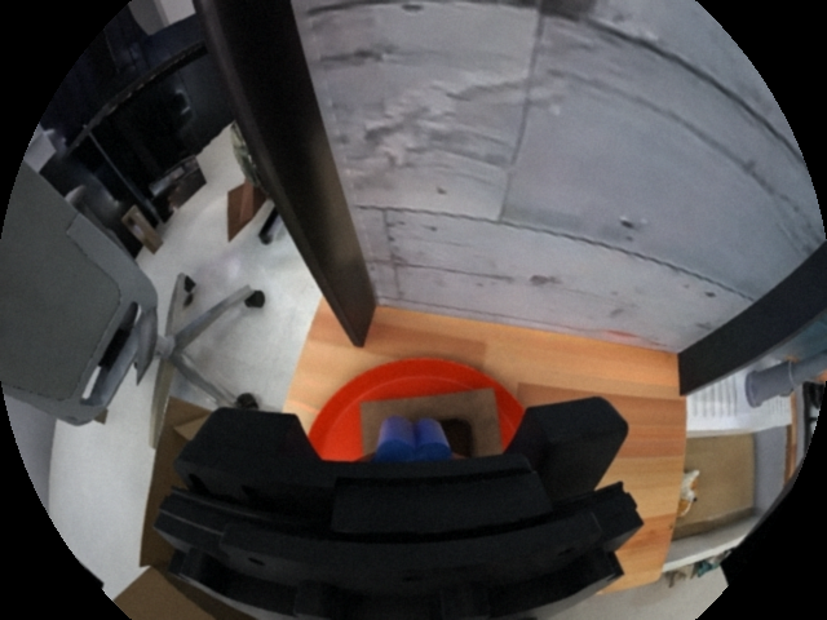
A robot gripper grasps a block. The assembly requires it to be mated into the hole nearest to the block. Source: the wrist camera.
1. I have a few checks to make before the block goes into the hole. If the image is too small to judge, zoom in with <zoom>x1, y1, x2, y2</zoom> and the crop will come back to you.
<zoom>300, 330, 530, 560</zoom>
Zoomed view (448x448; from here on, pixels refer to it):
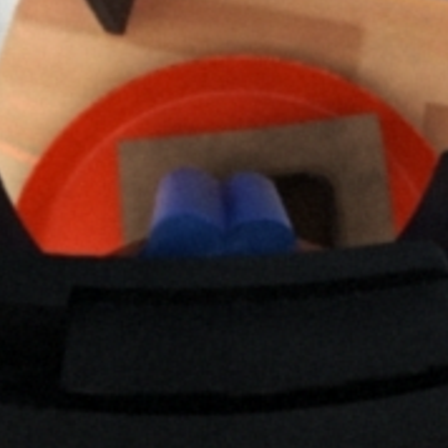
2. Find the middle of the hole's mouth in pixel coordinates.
[284, 227]
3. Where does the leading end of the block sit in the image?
[215, 223]
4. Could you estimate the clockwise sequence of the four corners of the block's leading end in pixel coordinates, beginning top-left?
[160, 163], [280, 173], [266, 277], [151, 268]
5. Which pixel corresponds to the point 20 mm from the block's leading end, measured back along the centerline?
[216, 250]
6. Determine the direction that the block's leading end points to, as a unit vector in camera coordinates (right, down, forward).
[-0.04, 0.08, 1.00]
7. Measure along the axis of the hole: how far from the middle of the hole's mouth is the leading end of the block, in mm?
Unclear when looking along the axis: probably 10 to 30 mm. A look from the side would settle it.
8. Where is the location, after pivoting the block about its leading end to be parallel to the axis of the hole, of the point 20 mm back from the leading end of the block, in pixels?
[208, 224]
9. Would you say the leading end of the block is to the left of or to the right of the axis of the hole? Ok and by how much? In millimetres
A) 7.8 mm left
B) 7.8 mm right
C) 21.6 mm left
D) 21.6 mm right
C
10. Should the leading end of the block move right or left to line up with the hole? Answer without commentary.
Right
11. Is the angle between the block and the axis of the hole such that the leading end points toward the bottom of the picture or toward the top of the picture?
Up
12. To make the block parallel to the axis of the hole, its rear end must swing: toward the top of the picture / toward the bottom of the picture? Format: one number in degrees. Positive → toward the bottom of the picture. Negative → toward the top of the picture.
-22
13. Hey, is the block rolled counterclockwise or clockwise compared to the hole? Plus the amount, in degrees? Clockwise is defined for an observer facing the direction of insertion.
Clockwise, 11°
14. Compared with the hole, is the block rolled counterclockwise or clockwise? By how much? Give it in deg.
Clockwise, 11°
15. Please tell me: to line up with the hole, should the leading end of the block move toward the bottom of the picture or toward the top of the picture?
Down
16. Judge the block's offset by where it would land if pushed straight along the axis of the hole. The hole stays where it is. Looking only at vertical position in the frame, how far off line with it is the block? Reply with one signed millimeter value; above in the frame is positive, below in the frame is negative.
+1.7 mm
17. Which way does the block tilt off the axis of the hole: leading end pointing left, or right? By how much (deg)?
Left, 6°
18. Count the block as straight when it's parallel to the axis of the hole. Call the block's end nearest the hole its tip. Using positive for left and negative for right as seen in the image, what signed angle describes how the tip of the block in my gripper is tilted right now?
6°
